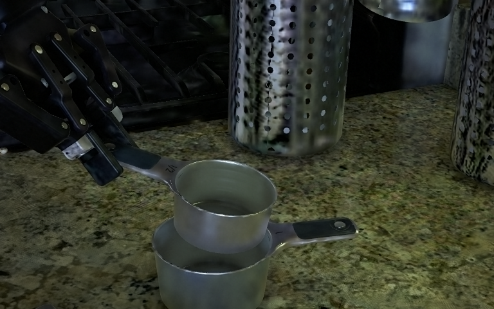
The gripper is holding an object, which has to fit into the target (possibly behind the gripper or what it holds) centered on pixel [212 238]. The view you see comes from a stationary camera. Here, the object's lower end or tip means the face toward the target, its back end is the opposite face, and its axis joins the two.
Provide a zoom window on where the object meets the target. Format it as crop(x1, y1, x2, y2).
crop(100, 99, 310, 309)
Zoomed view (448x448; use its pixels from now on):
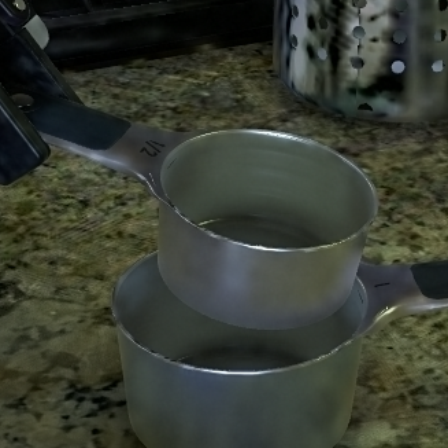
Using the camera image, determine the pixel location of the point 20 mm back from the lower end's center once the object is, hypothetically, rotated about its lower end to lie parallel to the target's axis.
[255, 221]
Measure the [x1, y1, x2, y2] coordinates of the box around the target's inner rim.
[116, 235, 365, 369]
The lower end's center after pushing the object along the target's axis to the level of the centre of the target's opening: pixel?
[254, 290]
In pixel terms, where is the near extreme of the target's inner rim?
[239, 370]
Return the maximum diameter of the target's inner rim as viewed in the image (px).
250 px
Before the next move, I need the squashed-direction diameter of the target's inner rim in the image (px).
134 px
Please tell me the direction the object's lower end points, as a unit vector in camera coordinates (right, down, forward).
[-0.15, 0.86, 0.49]
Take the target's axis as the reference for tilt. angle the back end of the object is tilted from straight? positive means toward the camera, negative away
+3°
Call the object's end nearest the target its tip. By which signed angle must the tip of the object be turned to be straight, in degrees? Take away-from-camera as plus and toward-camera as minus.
-3°
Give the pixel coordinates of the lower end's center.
[254, 273]
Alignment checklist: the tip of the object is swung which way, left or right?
left
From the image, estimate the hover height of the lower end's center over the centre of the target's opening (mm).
7.0 mm
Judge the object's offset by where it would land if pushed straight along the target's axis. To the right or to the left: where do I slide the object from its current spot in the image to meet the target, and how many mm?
To the left, 4.4 mm
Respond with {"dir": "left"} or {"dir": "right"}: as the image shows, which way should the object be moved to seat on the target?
{"dir": "left"}
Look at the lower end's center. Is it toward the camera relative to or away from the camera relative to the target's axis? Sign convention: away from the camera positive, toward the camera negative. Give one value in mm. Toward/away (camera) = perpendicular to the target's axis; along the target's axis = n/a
+4.7
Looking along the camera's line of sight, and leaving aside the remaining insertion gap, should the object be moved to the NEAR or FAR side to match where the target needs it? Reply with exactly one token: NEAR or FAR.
NEAR
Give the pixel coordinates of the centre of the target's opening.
[241, 298]
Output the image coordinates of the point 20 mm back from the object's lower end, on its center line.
[262, 223]
